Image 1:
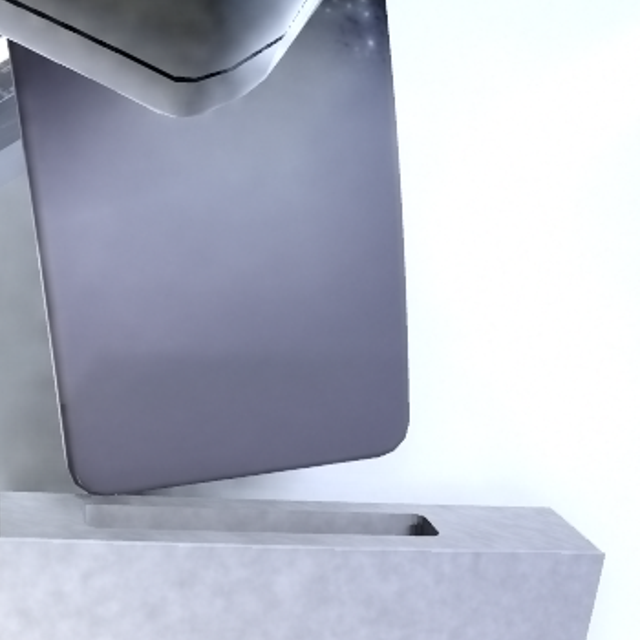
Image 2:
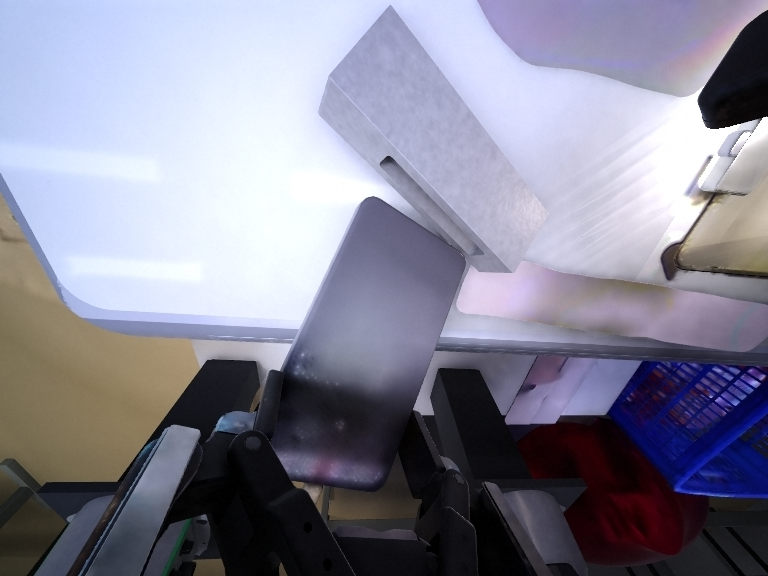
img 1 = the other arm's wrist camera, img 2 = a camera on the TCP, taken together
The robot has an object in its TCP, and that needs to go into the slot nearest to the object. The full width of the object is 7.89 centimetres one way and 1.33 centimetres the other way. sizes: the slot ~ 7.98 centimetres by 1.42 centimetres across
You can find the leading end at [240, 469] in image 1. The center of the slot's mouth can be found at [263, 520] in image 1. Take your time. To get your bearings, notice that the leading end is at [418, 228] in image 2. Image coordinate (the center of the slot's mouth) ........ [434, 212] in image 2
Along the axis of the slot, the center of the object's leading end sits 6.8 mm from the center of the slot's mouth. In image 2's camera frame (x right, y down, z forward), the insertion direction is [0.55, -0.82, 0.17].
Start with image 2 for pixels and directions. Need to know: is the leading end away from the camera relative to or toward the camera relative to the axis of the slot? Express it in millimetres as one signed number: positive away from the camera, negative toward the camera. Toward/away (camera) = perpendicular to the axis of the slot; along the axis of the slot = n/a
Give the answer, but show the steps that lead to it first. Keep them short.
Image 2: leading end at [418, 228], slot at [434, 212]
Image 1: leading end at [240, 469], slot at [263, 520]
Let g be the gap along the axis, d the offset away from image 2's camera, and s the offset to the right in image 2
s ≈ -2.5 mm
In image 2 it looks 13.2 mm out along the axis: 0.87 g + 0.49 d = 13.2
In image 1 it looks -6.5 mm across the axis (right is positive): -0.58 d - 0.81 s = -6.5
Solving: g = 6.9 mm, d = 14.7 mm
So: +14.7
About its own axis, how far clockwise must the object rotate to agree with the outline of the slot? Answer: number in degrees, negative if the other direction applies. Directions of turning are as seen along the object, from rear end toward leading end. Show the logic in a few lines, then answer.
Across its leading end, its midline runs from [369, 196] to [460, 255]
Matched to the slot, that would run from [370, 196] to [459, 255]
So it's rolled about 1° counterclockwise
So: +1
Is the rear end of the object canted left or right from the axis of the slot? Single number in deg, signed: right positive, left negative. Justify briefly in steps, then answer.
Leading end at [418, 228]
50 mm back along its center line: [388, 302]
If it were straight, that would be at [373, 294]
The difference has a component of 16.1 px right
At about 1.7 px/mm, that's 16.1 / 1.7 = 9.5 mm
Its rear end leans asin(9.5 / 50) = 11° that way, so its leading end points left
So: +11
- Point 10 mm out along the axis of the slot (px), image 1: [268, 477]
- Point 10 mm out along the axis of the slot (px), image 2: [425, 225]
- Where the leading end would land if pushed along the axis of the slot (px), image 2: [424, 219]
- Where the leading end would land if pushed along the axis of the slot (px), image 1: [237, 497]
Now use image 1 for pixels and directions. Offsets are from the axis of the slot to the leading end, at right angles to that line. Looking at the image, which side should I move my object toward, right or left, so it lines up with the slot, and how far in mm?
Right, 6.4 mm
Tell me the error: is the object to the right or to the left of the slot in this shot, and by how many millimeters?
To the left, 6.4 millimeters
